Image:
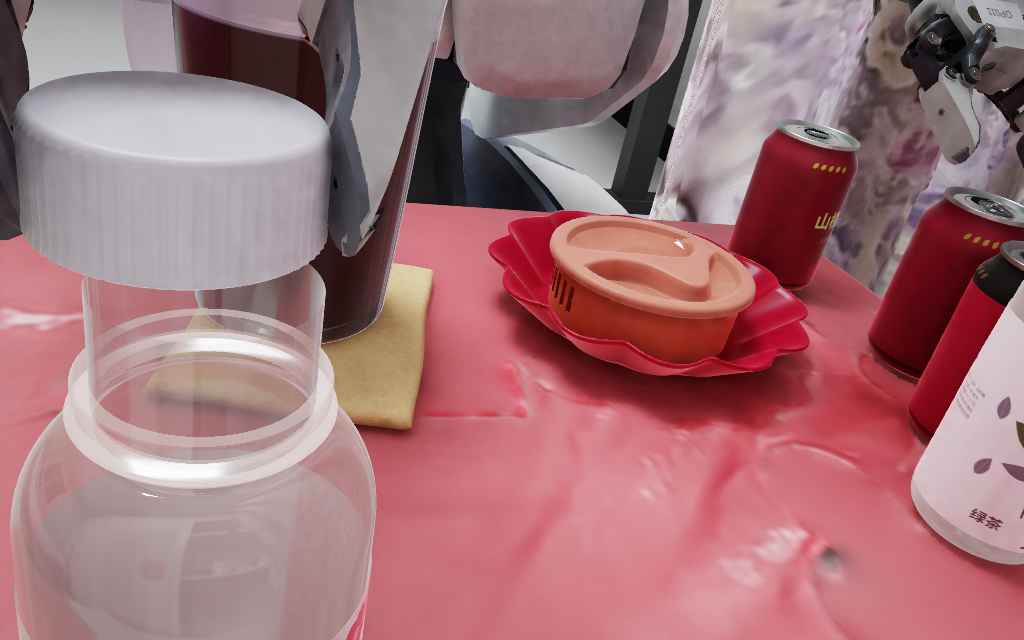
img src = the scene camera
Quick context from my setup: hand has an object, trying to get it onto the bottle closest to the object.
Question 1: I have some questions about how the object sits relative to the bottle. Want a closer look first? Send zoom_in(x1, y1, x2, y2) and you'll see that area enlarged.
zoom_in(0, 60, 530, 590)
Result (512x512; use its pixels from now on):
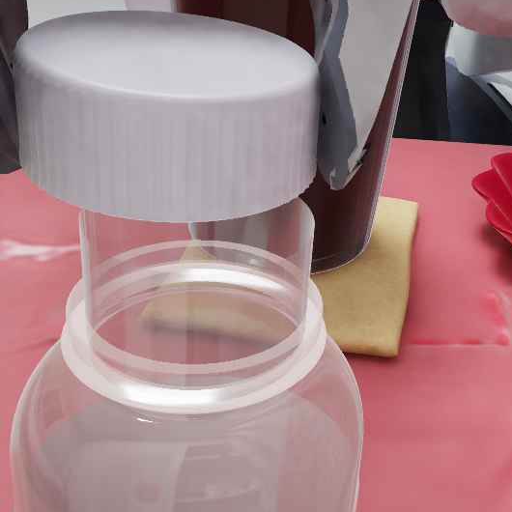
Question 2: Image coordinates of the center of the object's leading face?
(177, 159)
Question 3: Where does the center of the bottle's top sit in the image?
(201, 298)
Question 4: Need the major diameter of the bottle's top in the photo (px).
259
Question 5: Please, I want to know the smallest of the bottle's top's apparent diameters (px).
138
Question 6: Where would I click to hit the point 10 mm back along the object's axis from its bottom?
(176, 98)
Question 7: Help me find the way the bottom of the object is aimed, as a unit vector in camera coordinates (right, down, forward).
[-0.18, 0.86, 0.47]
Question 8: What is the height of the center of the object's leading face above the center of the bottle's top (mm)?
27
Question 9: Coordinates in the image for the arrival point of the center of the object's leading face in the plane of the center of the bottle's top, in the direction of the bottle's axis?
(177, 300)
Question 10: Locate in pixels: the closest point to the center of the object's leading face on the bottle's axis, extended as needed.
(203, 159)
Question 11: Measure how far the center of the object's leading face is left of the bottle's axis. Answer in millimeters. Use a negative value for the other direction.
4
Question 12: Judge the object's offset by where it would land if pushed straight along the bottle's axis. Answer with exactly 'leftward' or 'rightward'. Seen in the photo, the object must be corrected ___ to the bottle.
rightward
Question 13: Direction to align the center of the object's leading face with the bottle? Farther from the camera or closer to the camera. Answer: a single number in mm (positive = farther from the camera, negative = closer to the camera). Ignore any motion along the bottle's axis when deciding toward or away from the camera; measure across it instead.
1
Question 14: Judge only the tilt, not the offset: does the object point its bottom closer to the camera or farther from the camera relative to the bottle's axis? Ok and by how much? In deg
1 deg closer
